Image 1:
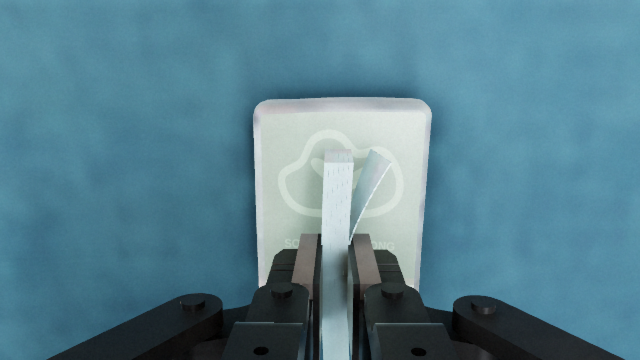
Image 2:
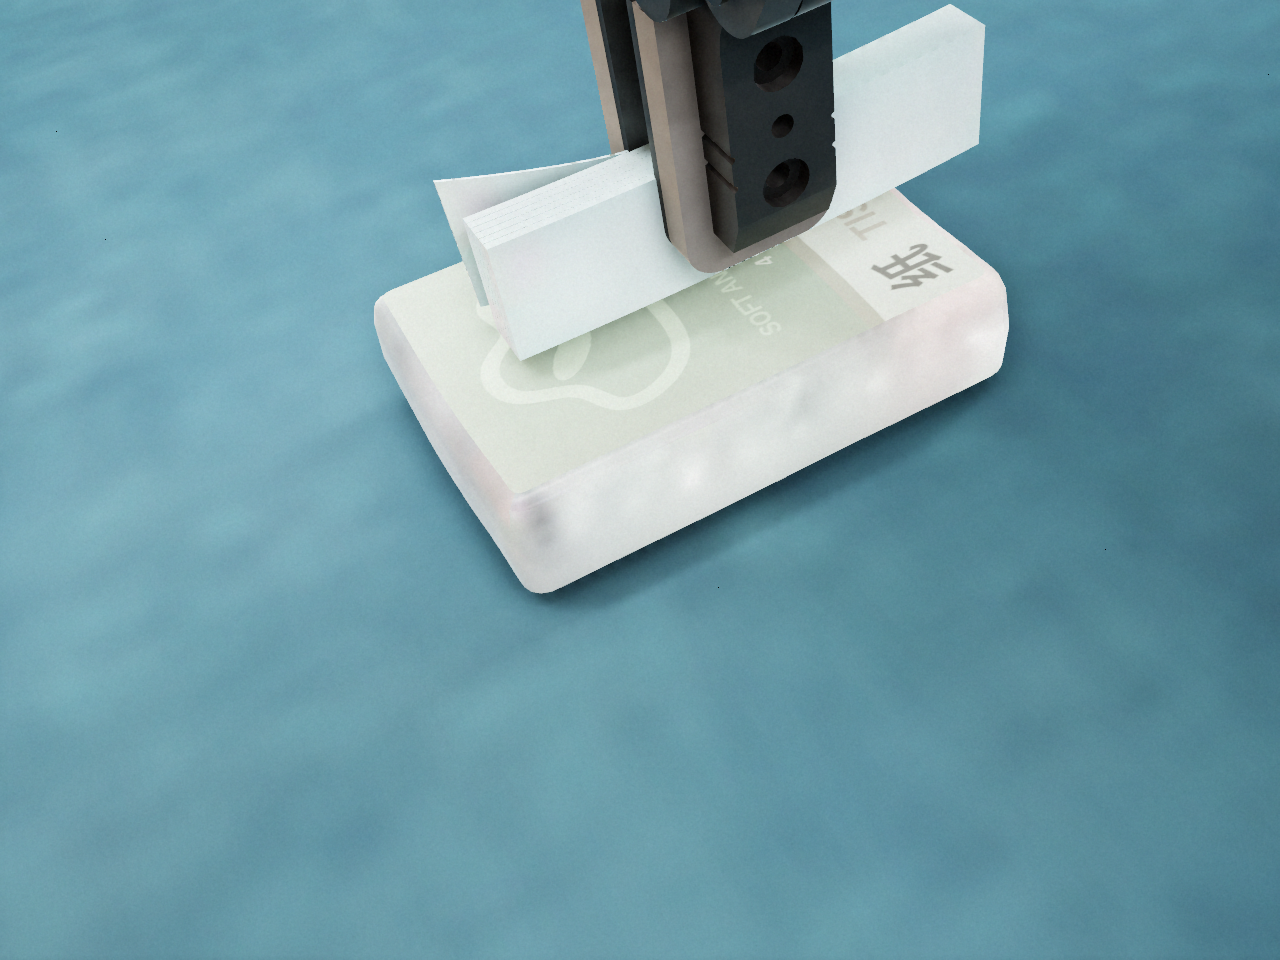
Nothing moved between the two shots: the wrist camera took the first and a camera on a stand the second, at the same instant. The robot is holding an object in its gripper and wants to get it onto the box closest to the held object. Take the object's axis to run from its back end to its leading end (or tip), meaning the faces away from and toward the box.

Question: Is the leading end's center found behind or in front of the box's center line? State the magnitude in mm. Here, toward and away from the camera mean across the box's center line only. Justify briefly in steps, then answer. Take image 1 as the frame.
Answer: Image 1: leading end at (341, 264), box at (341, 227)
Image 2: leading end at (740, 230), box at (674, 279)
Let g be the gap along the axis, d the offset away from image 1's camera, and s the offset to the right in image 1
s ≈ -1.7 mm
In image 1 it looks 11.5 mm out along the axis: 0.36 g + 0.93 d + 0.01 s = 11.5
In image 2 it looks 5.3 mm out along the axis: 0.8 g + 0.31 d + 0.52 s = 5.3
Solving: g = 3.4 mm, d = 11.0 mm
Final answer: 11.0 mm behind

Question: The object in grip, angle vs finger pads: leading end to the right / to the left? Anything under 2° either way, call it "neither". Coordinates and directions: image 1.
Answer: neither

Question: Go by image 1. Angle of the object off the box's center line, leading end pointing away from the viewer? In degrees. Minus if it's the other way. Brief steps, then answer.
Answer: Leading end at (341, 264)
10 mm back along its center line: (342, 277)
If it were straight, that would be at (343, 278)
The difference has a component of 0.7 px toward the viewer
At about 3.05 px/mm, that's 0.7 / 3.05 = 0.2 mm
Its back end leans asin(0.2 / 10) = 1° that way, so its leading end points away from the viewer
Final answer: 1

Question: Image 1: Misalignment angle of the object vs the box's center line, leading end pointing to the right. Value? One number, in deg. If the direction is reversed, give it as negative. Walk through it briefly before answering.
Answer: Leading end at (341, 264)
10 mm back along its center line: (342, 277)
If it were straight, that would be at (343, 278)
The difference has a component of 0.8 px to the left
At about 3.35 px/mm, that's 0.8 / 3.35 = 0.2 mm
Its back end leans asin(0.2 / 10) = 1° that way, so its leading end points to the right
Final answer: 1

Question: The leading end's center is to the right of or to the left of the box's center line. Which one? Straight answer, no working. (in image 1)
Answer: left

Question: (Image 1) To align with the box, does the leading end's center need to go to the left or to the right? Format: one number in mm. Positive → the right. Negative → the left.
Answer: 1.7
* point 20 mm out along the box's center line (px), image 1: (345, 253)
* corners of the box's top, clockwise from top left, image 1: (258, 111), (426, 110), (414, 329), (265, 331)
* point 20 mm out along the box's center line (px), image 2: (654, 157)
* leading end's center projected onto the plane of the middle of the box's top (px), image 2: (742, 249)
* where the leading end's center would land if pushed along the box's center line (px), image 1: (341, 259)

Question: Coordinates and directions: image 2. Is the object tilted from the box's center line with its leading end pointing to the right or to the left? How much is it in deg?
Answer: 0°

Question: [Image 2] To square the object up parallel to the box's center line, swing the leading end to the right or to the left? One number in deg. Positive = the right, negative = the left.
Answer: 0
